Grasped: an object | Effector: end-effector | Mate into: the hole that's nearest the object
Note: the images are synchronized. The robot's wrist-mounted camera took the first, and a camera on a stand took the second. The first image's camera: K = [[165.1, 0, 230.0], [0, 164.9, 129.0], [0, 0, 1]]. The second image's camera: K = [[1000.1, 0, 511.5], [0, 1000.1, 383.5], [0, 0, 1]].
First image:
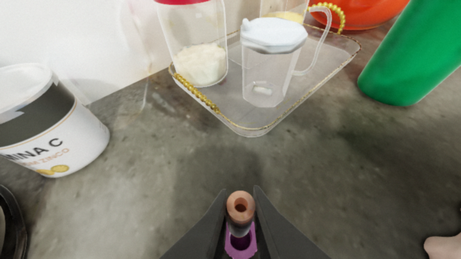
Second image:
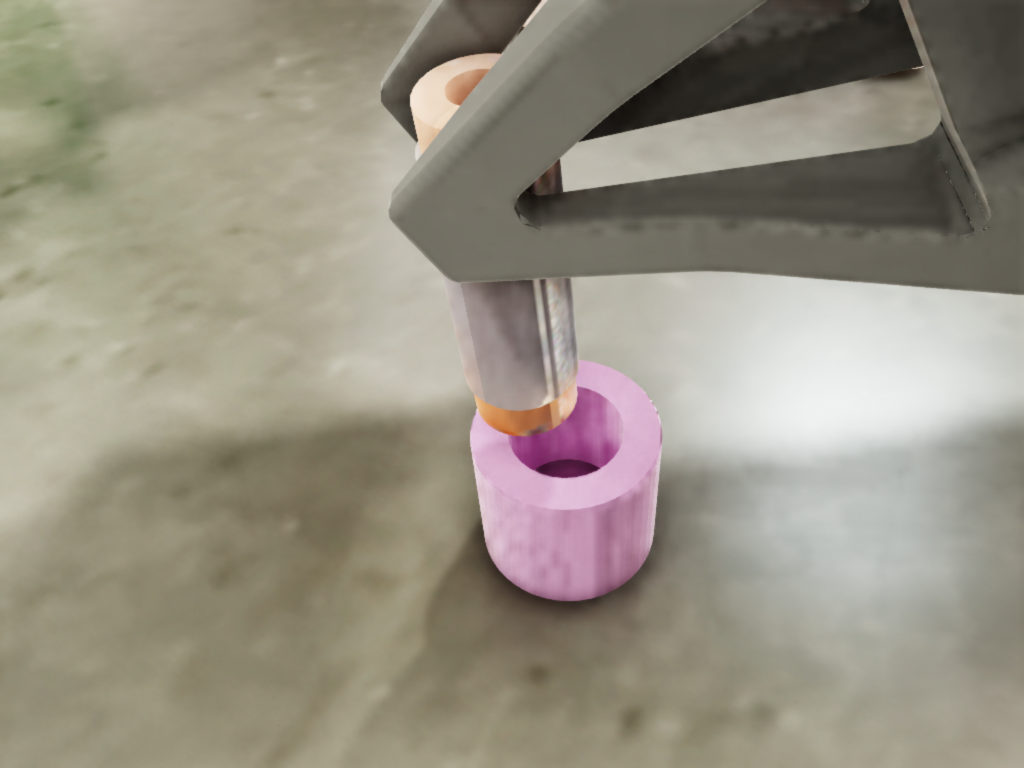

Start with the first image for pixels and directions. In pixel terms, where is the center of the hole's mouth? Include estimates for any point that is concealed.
(240, 236)

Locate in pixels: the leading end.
(238, 226)

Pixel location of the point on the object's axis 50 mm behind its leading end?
(240, 208)

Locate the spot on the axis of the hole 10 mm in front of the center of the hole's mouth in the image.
(240, 235)

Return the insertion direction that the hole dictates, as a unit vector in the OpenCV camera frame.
[0.04, 0.61, 0.79]

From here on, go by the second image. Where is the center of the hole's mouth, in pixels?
(565, 430)

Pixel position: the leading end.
(526, 397)

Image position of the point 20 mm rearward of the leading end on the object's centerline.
(512, 310)

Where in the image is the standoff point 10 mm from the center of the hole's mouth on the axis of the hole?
(564, 393)

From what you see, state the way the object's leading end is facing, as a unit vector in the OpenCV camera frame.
[0.11, 0.65, 0.75]

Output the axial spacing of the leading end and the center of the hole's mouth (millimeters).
11 mm

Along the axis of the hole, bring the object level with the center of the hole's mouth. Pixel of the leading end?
(530, 439)

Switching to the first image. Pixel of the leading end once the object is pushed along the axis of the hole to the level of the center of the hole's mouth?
(238, 228)

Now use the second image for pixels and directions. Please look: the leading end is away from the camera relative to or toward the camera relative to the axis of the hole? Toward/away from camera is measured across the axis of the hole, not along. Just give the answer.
toward

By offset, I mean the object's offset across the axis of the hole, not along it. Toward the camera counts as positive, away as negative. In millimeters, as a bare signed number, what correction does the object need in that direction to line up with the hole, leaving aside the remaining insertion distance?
-2

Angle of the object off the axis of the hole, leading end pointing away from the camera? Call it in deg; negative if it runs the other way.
-1

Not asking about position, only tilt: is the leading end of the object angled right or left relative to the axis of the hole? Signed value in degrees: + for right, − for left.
3

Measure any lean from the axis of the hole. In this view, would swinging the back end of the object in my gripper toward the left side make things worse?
Yes

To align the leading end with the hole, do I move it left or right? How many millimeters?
right, 6 mm
